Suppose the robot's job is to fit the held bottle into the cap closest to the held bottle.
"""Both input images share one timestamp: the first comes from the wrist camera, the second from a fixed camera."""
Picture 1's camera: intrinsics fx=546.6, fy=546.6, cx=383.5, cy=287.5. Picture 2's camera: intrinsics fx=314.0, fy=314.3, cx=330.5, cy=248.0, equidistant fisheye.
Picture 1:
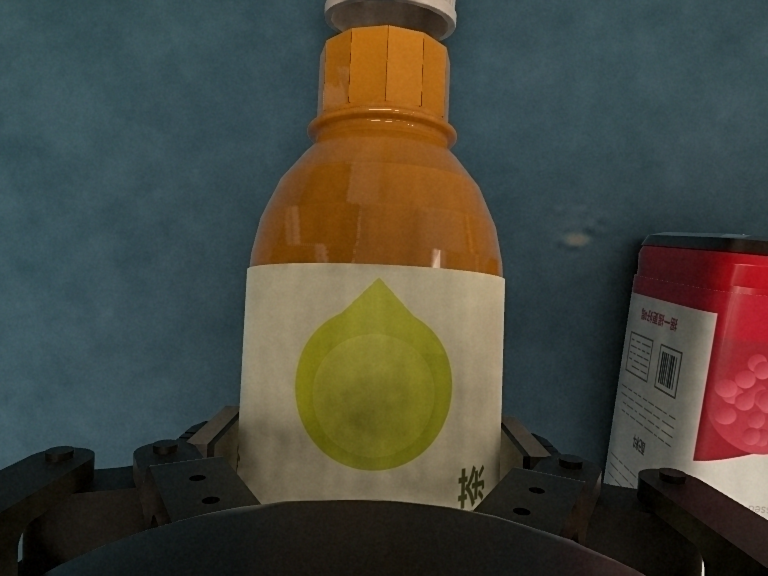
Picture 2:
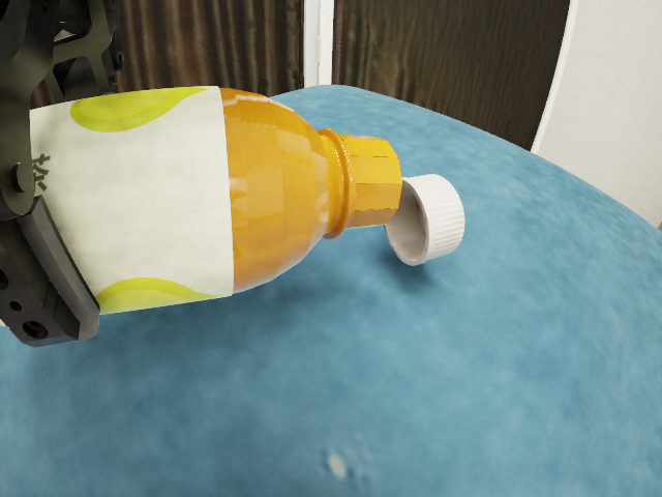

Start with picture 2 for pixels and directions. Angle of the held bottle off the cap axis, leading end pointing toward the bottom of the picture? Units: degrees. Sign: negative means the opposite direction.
6
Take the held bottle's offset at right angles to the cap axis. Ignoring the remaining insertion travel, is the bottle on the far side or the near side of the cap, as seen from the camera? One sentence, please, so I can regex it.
It is on the near side.
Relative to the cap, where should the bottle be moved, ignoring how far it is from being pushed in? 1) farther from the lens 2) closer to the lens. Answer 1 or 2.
1
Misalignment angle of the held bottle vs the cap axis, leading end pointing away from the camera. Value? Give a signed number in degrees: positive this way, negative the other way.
8
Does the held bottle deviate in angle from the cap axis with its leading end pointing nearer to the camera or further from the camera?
further
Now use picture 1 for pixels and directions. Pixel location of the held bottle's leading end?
(385, 60)
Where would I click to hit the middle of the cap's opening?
(389, 24)
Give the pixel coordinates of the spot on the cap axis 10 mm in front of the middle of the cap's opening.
(387, 57)
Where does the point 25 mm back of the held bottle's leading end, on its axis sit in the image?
(381, 149)
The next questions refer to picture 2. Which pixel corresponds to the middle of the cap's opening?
(402, 222)
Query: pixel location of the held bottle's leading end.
(374, 181)
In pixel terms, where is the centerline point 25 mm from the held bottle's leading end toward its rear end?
(315, 183)
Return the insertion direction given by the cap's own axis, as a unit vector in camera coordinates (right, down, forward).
[0.93, -0.23, 0.28]
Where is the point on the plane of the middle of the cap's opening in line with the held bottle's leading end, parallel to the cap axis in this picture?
(412, 175)
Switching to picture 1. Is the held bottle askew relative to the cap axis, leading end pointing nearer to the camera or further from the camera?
further
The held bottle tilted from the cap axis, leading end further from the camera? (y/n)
yes
